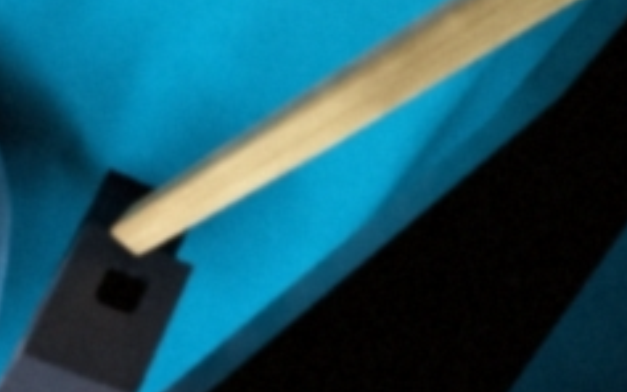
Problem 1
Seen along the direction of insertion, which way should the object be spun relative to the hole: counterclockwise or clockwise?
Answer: It should be spun counterclockwise.

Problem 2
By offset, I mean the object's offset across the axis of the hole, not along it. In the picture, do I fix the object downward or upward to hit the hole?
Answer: Fix it downward in the picture.

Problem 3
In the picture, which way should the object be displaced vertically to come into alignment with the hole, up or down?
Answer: Down

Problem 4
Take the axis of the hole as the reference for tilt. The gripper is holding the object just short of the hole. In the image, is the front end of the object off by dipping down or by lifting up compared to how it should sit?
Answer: up

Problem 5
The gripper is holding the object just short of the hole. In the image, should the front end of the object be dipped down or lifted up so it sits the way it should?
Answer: down

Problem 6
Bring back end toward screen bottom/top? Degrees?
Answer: Toward screen top, 12°
